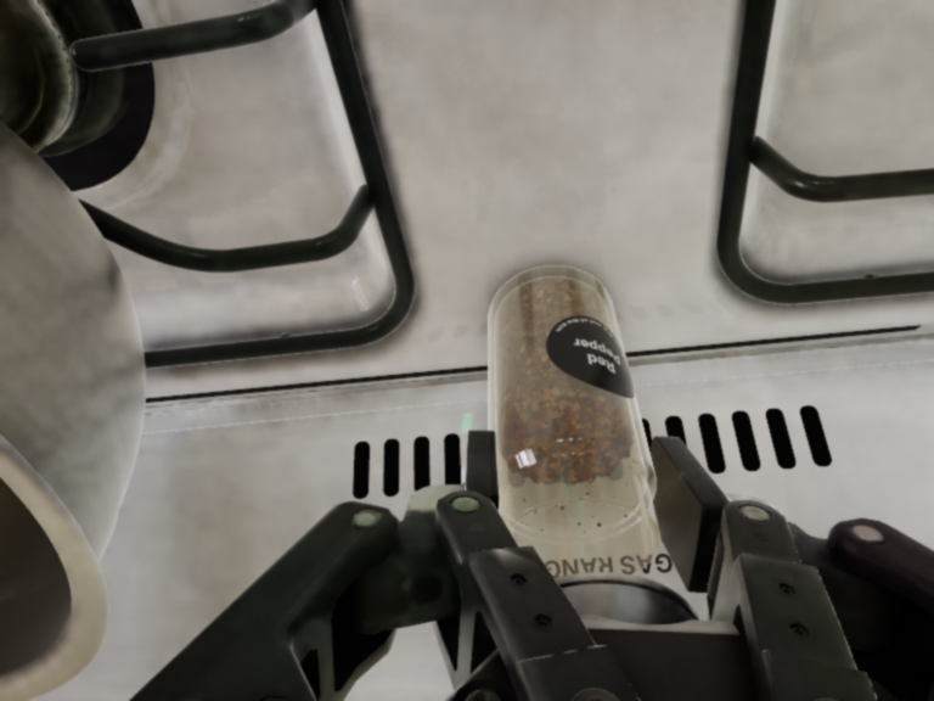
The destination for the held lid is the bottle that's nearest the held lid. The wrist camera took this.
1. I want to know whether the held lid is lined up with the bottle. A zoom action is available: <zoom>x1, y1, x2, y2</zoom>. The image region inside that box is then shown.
<zoom>400, 321, 780, 701</zoom>
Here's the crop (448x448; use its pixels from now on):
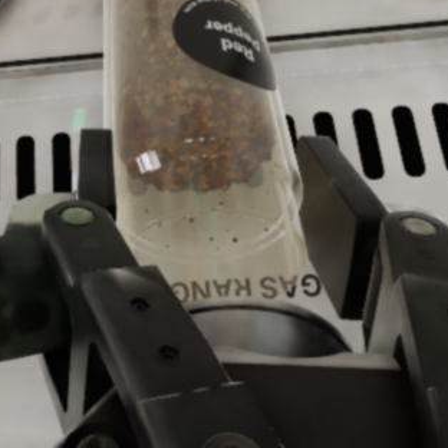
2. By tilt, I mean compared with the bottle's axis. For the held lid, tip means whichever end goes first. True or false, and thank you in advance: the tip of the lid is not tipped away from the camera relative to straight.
False
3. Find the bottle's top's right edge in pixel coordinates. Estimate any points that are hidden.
(309, 259)
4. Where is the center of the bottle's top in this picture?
(210, 266)
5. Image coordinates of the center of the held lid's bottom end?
(225, 379)
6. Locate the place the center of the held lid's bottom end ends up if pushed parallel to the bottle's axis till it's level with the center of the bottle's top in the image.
(211, 266)
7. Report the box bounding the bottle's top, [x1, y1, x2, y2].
[114, 208, 307, 315]
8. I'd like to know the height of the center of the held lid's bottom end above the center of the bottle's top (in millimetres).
22.9 mm
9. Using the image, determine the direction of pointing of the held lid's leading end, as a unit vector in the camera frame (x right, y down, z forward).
[0.02, -0.52, 0.85]
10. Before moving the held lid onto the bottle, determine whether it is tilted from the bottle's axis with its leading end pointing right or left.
left
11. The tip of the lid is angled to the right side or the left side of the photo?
It is angled to the left side.
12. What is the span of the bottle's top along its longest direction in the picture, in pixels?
195 px
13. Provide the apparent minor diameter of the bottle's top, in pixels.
107 px
